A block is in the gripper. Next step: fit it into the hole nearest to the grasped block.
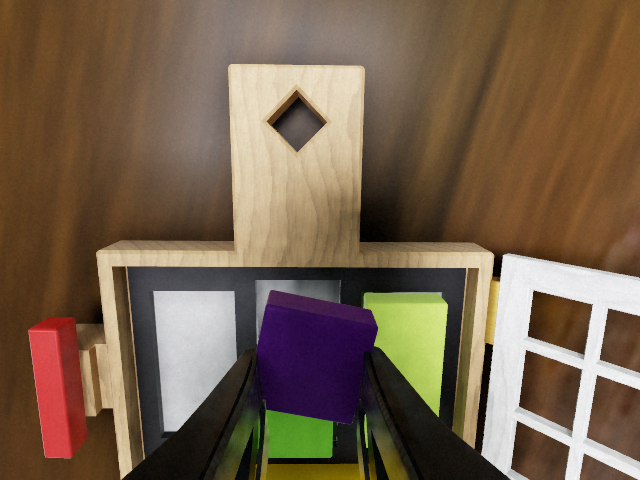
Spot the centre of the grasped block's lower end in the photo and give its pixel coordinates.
[310, 345]
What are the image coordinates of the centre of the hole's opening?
[298, 320]
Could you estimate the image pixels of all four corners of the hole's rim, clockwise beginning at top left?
[254, 279], [340, 279], [339, 358], [256, 358]
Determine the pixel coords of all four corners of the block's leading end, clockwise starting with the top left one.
[270, 288], [372, 309], [347, 399], [250, 381]
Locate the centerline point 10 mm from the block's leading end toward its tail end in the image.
[310, 365]
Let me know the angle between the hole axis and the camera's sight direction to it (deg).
23.3°
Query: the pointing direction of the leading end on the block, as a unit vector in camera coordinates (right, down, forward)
[-0.03, -0.22, 0.98]
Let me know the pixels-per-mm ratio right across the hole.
2.8
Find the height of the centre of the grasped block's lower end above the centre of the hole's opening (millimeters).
34 mm
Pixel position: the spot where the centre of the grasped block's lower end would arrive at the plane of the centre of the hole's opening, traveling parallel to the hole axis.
[311, 300]
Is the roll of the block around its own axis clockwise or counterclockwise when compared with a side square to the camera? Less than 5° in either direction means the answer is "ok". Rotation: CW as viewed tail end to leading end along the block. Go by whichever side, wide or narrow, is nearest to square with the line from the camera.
Clockwise
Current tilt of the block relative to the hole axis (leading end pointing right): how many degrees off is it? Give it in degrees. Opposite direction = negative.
-0.9
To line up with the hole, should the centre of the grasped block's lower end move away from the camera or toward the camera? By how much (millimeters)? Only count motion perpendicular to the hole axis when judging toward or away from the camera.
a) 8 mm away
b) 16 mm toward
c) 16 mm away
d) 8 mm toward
a
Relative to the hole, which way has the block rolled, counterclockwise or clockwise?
Clockwise
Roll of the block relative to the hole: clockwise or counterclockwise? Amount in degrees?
Clockwise, 12.2°
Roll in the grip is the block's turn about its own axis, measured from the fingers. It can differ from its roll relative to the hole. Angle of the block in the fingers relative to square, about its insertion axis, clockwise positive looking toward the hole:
+13.4°
